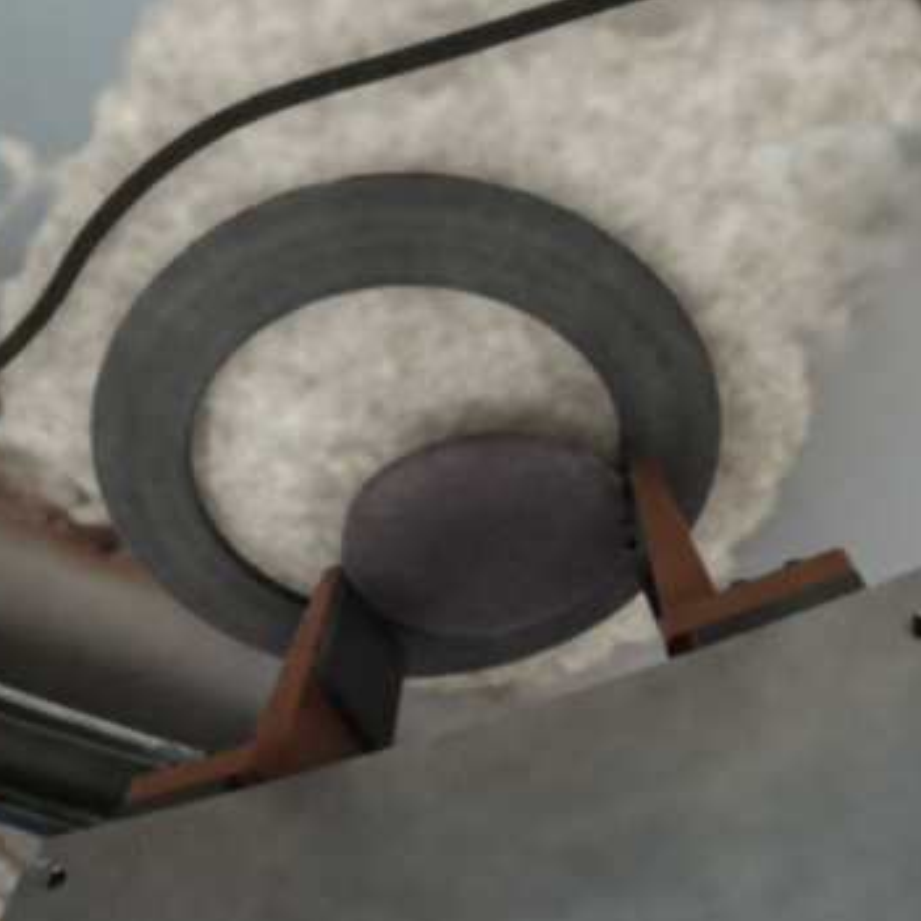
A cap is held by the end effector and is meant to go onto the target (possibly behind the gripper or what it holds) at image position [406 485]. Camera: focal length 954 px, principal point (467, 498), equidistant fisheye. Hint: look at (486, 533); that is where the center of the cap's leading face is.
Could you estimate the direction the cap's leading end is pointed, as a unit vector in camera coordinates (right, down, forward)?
[-0.10, -0.73, 0.68]

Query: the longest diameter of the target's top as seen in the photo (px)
623 px

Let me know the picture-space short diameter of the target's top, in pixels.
491 px

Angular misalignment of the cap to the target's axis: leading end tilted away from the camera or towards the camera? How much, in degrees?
towards, 6 degrees

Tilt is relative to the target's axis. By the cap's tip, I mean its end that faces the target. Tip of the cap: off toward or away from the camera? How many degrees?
Toward, 6°

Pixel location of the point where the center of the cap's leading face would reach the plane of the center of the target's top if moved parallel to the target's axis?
(484, 521)

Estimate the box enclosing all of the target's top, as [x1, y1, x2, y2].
[94, 189, 715, 680]

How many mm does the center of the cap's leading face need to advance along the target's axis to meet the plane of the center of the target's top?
3.6 mm

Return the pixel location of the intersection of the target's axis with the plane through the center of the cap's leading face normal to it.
(406, 497)

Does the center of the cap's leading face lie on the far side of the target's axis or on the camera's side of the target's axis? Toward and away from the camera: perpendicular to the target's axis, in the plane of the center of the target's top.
far side

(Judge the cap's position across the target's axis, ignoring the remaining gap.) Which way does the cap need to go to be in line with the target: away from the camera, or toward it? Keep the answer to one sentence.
It needs to go toward the camera.

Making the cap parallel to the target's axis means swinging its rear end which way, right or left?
left

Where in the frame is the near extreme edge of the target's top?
(379, 187)

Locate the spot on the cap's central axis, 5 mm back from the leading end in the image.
(488, 552)

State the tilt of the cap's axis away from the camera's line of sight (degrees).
49 degrees
